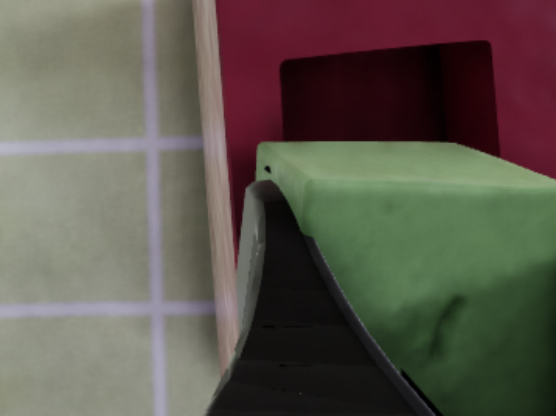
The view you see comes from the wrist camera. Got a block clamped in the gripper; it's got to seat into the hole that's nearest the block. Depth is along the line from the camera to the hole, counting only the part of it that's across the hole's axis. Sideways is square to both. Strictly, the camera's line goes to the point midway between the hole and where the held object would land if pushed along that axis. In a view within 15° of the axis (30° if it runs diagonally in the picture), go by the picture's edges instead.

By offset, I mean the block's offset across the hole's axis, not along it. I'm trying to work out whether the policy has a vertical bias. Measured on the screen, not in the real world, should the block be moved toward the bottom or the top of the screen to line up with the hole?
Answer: Top
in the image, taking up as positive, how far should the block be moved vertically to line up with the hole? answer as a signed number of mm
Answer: +16.7 mm
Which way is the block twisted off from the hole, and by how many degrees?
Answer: Clockwise, 6°
